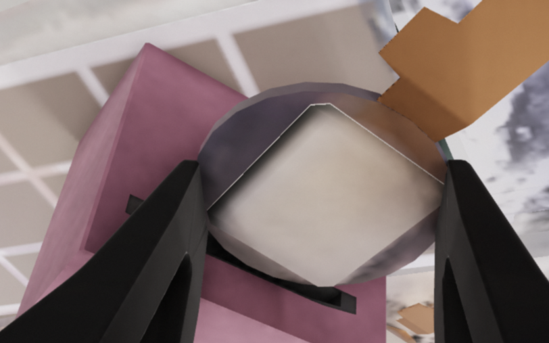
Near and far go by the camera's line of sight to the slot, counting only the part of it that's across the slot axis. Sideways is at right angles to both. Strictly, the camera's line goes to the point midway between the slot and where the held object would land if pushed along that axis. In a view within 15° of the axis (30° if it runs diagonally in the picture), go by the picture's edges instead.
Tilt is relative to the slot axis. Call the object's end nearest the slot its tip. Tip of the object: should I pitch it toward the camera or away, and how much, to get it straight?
Away, 4°

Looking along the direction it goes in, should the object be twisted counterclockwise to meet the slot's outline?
Yes.

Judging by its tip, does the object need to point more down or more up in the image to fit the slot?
up

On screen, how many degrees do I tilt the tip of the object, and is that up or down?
3°, up

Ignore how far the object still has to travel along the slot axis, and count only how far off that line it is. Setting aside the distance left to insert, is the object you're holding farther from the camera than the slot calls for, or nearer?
Nearer

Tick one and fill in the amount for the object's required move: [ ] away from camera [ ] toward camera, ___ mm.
Away from camera, 2.2 mm

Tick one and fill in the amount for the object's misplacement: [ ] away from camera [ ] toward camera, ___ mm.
Toward camera, 2.2 mm
